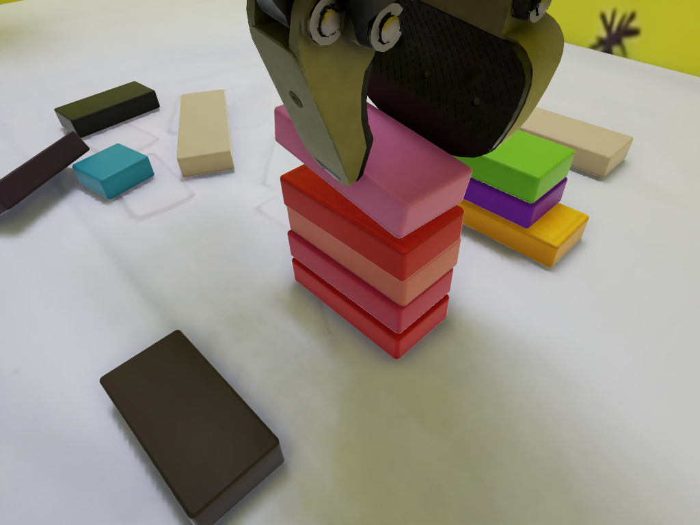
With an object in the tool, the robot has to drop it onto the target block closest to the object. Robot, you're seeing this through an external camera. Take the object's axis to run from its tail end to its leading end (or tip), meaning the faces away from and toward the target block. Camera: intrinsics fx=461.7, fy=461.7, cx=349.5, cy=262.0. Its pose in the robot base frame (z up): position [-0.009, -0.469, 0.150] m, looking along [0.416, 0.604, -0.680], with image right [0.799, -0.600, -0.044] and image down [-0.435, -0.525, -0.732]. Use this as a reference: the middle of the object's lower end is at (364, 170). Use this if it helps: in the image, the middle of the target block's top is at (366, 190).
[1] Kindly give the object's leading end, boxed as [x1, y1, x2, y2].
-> [273, 116, 463, 241]

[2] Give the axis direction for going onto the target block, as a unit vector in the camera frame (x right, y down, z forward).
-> [0.04, 0.73, 0.68]

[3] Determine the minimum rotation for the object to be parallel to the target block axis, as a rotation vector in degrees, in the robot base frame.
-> [-8, -3, 0]

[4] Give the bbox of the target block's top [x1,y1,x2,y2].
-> [276, 144, 467, 254]

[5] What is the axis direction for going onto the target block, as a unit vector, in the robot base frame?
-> [0.00, 0.00, -1.00]

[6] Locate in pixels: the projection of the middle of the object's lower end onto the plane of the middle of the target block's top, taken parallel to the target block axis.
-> (364, 190)

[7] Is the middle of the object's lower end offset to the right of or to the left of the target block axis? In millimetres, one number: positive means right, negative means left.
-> -0.5

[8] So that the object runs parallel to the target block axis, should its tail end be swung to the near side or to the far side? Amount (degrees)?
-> far side, 4 degrees

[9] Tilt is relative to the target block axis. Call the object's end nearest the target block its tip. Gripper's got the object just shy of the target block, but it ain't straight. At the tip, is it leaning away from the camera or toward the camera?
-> Away

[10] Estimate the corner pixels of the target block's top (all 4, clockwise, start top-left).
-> (276, 175), (338, 144), (467, 208), (403, 254)

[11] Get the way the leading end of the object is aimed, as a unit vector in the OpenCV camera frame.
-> [-0.09, 0.68, 0.73]

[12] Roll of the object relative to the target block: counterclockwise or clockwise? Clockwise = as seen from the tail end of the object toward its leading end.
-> clockwise

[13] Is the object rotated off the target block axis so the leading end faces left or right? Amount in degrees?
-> left, 8 degrees

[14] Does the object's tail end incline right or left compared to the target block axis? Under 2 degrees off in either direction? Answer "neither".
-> right

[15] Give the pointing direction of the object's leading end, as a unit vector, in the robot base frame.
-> [-0.06, 0.14, -0.99]
